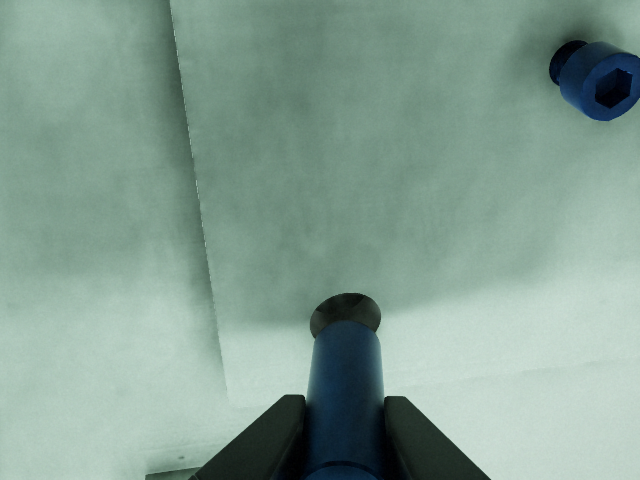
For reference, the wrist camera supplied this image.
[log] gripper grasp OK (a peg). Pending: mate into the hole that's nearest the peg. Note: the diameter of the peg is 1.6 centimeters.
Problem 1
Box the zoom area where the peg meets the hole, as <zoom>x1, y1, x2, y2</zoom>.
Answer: <zoom>230, 140, 570, 480</zoom>
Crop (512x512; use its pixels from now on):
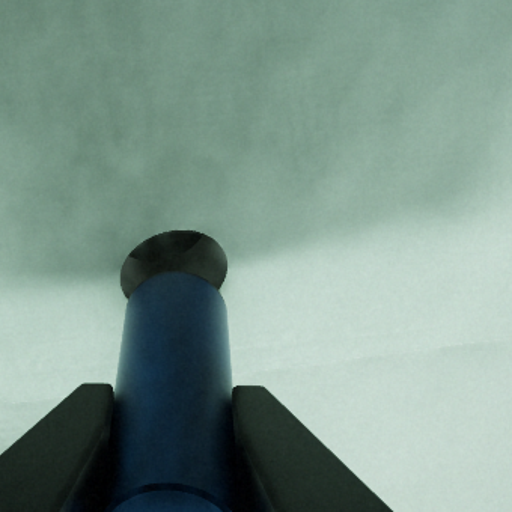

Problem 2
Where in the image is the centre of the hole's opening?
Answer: (174, 273)

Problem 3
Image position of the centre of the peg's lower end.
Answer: (176, 315)

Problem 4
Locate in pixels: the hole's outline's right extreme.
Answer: (226, 258)

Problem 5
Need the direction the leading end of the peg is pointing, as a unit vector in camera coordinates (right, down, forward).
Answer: [0.06, -0.33, 0.94]

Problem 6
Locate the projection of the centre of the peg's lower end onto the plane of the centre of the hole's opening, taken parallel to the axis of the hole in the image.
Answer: (170, 293)

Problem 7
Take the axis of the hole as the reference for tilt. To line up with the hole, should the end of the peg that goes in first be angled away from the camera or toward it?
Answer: toward

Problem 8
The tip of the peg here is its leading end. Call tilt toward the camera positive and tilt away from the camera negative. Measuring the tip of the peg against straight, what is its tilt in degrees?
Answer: -16°

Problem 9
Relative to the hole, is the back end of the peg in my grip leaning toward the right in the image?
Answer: No

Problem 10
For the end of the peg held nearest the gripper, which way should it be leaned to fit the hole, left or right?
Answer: right

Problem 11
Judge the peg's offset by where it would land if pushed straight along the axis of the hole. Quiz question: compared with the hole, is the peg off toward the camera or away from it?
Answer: Away from it

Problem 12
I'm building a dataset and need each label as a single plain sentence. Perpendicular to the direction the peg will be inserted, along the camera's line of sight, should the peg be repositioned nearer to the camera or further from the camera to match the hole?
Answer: It should be repositioned nearer to the camera.
